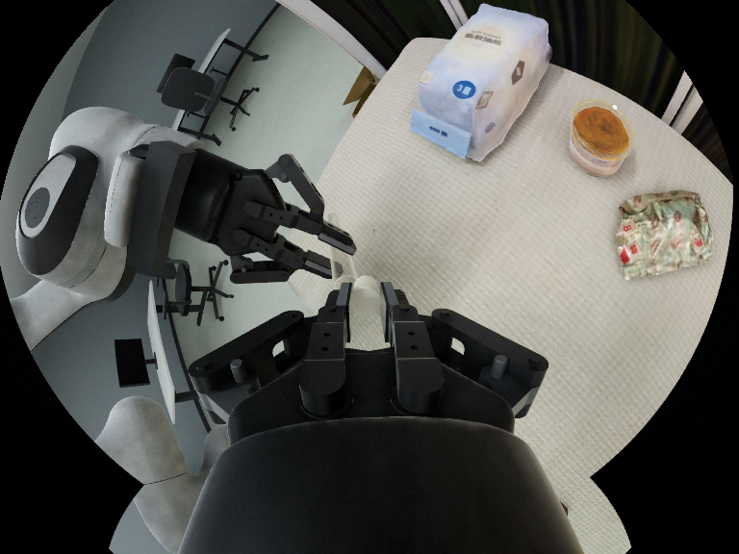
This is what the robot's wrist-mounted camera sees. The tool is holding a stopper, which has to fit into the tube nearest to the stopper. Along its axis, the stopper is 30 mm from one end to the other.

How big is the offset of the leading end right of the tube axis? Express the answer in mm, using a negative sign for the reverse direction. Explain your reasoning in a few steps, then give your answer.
Leading end at (365, 285), tube at (346, 286)
Gap along the axis ≈ 13.7 mm
Pushed straight in, it lands at (362, 276)
Its miss has a component of 17.8 px right
Scale that way ≈ 1.3 px/mm
Offset = 17.8 / 1.3 = 13.7 mm
=> +13.7
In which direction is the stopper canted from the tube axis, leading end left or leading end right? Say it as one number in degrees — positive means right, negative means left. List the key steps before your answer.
Leading end at (365, 285)
30 mm back along its center line: (366, 302)
If it were straight, that would be at (373, 310)
The difference has a component of 5.3 px left
At about 1.63 px/mm, that's 5.3 / 1.63 = 3.3 mm
Its tail end leans asin(3.3 / 30) = 6° that way, so its leading end points right
=> +6
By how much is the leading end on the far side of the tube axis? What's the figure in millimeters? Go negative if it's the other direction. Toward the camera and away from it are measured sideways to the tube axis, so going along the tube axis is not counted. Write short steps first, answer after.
Leading end at (365, 285), tube at (346, 286)
Gap along the axis ≈ 13.7 mm
Pushed straight in, it lands at (362, 276)
Its miss has a component of 5.7 px closer to the camera
Scale that way ≈ 1.12 px/mm
Offset = 5.7 / 1.12 = 5.1 mm
=> -5.1
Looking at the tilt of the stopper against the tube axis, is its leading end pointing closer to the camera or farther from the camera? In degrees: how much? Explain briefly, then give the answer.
If it were straight, the stopper would be seen about 32° from end-on
It's seen about 19° from end-on
Its tail end leans 32 - 19 = 13° closer to the camera, so its leading end points farther from the camera
=> Farther, 13°
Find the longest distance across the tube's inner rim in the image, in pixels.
23 px
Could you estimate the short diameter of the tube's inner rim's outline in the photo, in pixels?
19 px
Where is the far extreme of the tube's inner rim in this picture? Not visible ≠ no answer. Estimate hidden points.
(349, 296)
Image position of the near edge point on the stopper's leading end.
(363, 275)
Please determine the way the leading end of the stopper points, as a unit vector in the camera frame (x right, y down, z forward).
[-0.03, -0.30, 0.95]
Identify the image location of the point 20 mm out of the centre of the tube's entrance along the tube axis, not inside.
(349, 301)
